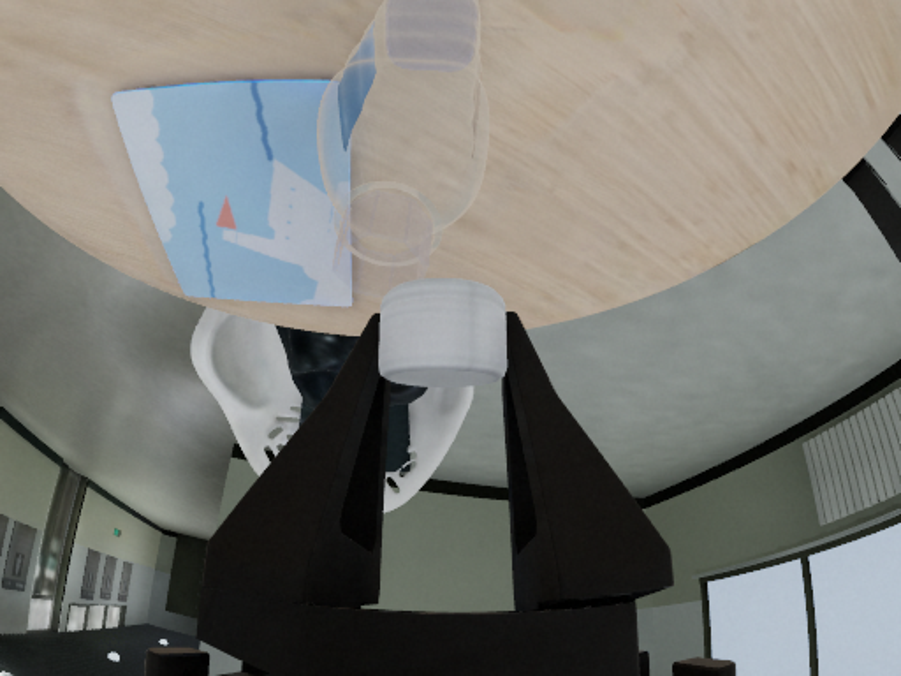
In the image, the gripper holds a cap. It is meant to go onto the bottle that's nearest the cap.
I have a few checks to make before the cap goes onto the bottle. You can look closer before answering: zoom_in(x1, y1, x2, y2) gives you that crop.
zoom_in(240, 140, 590, 490)
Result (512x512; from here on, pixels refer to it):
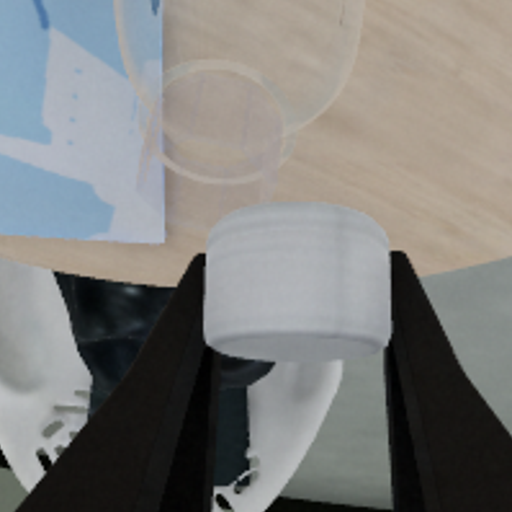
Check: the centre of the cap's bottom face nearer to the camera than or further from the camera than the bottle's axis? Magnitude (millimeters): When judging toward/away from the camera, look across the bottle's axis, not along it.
1 mm further
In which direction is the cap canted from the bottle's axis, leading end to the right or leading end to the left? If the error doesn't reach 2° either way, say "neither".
left
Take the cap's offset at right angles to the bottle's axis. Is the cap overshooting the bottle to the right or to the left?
right
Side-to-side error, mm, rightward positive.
18 mm
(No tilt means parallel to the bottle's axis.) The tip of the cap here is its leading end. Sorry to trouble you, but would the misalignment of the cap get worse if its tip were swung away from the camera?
No
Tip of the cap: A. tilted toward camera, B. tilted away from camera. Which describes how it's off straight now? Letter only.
A
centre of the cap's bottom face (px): (298, 230)
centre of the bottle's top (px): (204, 187)
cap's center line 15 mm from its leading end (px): (297, 312)
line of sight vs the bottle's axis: 48°
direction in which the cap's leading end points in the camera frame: [0.01, -0.97, 0.24]
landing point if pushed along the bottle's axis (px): (299, 199)
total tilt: 20°
